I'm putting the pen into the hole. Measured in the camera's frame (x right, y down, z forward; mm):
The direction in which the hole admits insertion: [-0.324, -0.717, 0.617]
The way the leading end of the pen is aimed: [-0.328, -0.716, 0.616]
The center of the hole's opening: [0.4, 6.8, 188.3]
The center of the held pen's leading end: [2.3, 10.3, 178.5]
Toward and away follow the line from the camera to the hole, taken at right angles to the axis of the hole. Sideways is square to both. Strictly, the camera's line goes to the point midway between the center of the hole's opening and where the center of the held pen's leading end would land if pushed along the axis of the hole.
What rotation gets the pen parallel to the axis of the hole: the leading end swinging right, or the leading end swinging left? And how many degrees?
0°

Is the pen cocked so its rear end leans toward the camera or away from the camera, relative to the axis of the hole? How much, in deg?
0°

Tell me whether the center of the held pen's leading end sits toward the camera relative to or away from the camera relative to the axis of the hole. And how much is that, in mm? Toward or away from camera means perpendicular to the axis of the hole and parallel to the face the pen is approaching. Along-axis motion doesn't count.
Toward, 5.3 mm
